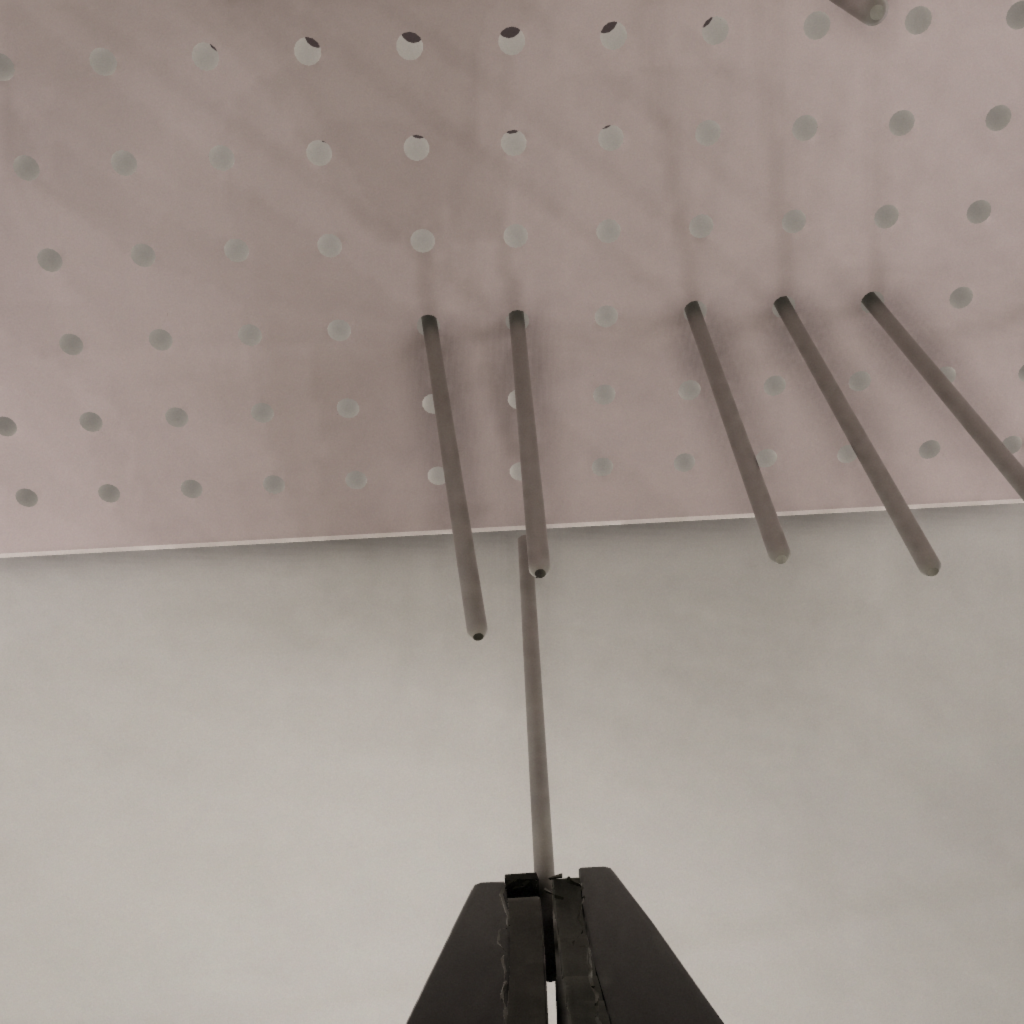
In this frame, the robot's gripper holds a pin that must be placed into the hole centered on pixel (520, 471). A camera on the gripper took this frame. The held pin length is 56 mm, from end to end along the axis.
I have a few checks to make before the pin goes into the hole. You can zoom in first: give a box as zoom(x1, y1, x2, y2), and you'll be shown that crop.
zoom(310, 370, 690, 750)
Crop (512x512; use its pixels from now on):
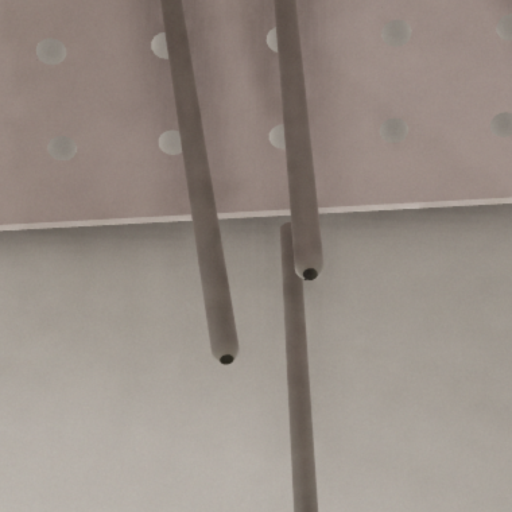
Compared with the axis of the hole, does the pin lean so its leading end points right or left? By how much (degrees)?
Right, 0.7°
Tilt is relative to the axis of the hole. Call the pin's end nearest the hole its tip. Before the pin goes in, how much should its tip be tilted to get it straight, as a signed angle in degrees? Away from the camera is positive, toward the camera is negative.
+3.0°
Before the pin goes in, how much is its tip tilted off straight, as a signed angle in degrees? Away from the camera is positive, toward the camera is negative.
-3.0°
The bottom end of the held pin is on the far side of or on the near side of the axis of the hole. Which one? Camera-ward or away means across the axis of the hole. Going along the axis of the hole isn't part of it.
Far side
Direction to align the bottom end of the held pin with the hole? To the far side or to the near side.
Near side
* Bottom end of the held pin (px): (289, 225)
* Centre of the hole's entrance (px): (283, 136)
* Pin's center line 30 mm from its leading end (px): (304, 486)
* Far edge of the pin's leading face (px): (289, 233)
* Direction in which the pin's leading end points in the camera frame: [-0.03, -0.59, 0.81]
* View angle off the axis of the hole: 31.3°
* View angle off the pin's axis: 37.7°
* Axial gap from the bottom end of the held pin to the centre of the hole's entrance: 8.7 mm
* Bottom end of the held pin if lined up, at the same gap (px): (287, 189)
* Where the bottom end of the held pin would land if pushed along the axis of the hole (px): (285, 171)
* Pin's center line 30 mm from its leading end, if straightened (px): (308, 469)
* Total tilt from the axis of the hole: 3.1°
